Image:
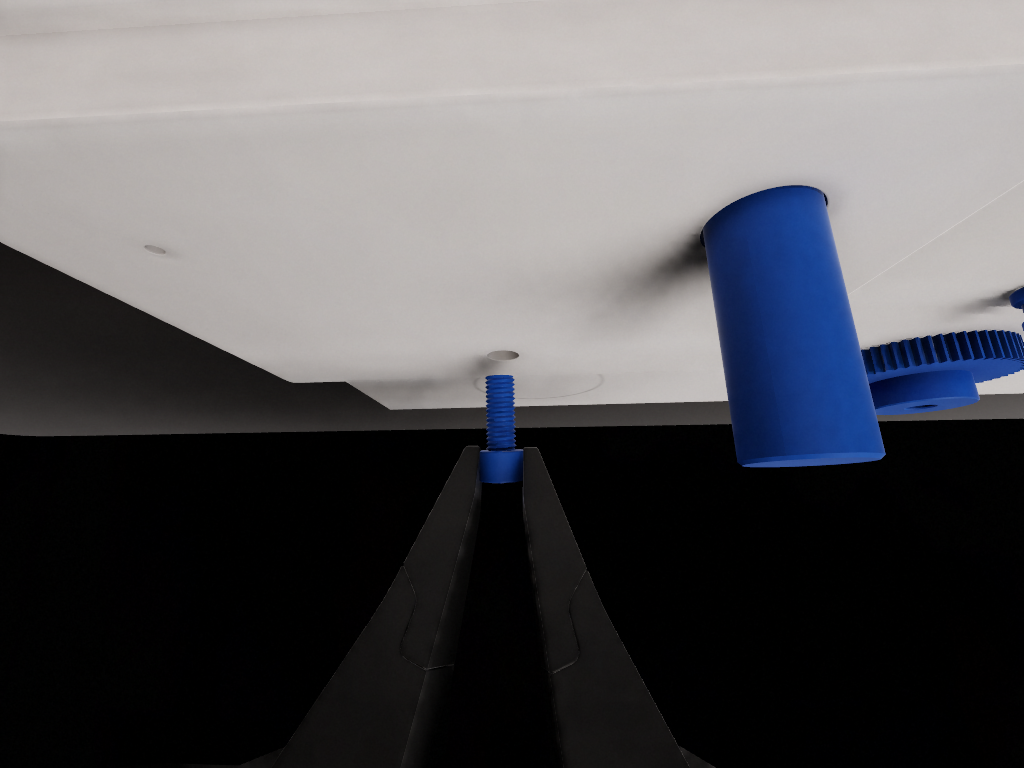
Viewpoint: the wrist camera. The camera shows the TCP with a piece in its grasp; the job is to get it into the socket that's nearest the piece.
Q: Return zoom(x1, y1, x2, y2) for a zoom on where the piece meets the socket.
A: zoom(430, 300, 600, 470)
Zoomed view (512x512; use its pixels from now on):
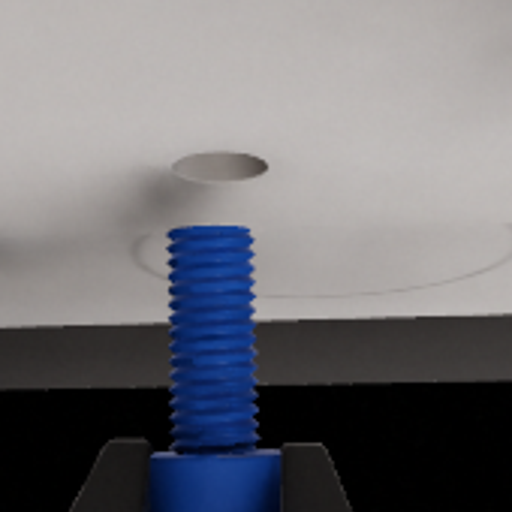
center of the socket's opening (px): (219, 168)
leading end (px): (210, 230)
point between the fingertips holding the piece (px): (231, 451)
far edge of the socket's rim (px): (219, 183)
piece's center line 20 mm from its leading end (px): (214, 449)
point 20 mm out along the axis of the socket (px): (222, 375)
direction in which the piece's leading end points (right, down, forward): [-0.02, -0.99, 0.10]
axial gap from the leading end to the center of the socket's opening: 7.0 mm
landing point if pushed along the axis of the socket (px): (209, 158)
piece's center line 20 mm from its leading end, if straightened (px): (212, 448)
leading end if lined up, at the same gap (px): (220, 239)

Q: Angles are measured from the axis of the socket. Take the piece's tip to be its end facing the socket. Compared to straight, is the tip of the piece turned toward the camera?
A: Yes

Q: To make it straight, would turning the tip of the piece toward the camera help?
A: No

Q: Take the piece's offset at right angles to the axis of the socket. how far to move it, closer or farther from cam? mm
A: farther, 2.9 mm
